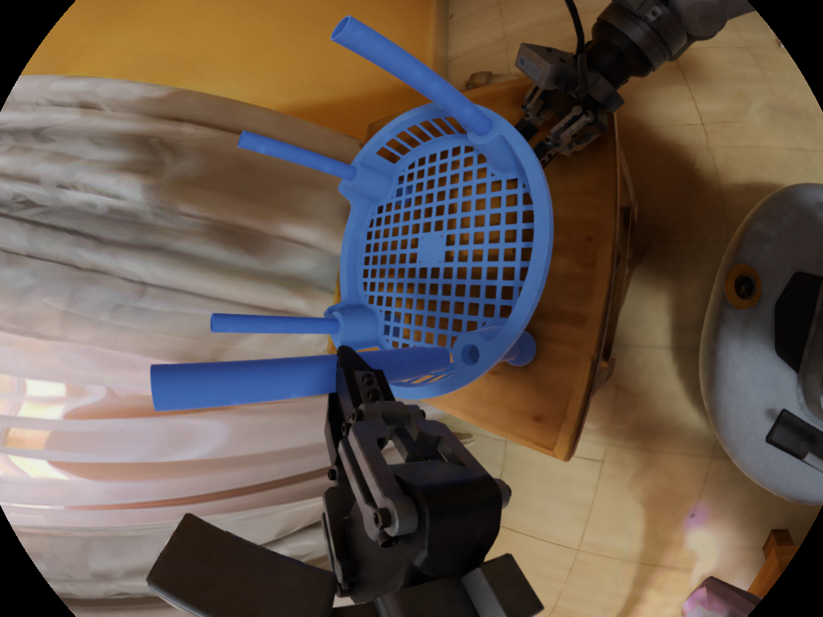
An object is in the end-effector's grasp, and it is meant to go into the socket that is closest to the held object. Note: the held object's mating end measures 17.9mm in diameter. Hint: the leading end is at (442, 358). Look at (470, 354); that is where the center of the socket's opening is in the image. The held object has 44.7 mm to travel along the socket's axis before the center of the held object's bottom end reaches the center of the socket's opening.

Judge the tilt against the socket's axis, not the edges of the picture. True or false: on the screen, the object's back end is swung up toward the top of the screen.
False
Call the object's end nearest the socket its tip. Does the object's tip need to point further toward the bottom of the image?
Yes
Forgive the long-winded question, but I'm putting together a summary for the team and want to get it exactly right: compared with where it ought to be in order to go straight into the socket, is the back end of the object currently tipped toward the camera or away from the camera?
Away
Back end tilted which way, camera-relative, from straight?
Away from the camera.
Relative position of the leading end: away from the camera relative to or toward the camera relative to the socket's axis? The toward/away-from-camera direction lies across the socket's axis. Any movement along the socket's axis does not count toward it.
toward
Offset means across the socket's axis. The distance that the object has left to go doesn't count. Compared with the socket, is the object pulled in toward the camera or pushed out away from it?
Pulled in
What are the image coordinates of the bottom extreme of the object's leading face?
(443, 370)
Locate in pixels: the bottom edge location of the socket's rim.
(471, 365)
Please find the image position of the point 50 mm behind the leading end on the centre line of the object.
(387, 366)
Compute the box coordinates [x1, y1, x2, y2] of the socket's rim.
[461, 343, 479, 365]
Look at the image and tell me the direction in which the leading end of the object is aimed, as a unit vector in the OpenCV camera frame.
[0.74, 0.01, 0.67]
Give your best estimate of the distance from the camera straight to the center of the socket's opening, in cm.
26.9 cm
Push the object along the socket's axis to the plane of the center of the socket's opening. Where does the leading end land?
(475, 354)
